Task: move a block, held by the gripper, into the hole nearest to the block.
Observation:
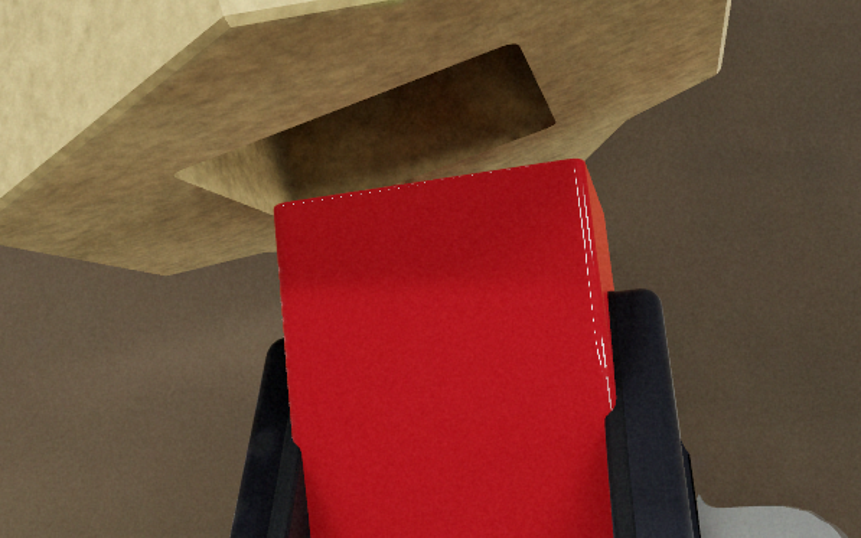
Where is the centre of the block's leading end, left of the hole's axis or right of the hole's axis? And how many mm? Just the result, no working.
Right, 5.0 mm
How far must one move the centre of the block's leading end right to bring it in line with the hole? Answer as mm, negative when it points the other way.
-5.0
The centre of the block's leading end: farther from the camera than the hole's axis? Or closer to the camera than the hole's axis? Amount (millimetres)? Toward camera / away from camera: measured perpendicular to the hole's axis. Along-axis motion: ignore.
Farther, 5.2 mm
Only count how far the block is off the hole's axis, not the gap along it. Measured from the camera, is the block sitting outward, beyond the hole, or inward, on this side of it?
Outward
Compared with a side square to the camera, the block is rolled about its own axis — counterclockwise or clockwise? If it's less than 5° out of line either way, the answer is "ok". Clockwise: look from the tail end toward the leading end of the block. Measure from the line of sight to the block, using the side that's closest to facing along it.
Counterclockwise
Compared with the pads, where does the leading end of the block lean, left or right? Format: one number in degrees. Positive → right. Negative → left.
+0.9
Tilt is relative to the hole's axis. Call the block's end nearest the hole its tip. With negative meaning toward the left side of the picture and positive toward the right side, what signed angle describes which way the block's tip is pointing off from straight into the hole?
+11.6°
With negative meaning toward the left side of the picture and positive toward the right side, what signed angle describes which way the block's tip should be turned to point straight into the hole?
-11.6°
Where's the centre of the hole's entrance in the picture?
[385, 146]
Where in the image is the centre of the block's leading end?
[452, 208]
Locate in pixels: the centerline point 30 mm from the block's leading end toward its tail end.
[482, 480]
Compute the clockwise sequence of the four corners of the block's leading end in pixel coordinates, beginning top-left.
[268, 203], [583, 155], [604, 212], [355, 247]
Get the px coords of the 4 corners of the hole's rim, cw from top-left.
[168, 174], [517, 40], [557, 124], [291, 222]
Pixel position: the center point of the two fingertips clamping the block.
[473, 366]
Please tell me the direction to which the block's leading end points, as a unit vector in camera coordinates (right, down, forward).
[-0.10, -0.98, 0.16]
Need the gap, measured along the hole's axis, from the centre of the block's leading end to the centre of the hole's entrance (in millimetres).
7.7 mm
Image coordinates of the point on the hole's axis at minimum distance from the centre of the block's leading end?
[406, 213]
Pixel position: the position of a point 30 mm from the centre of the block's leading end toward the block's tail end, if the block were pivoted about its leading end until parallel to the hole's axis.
[538, 469]
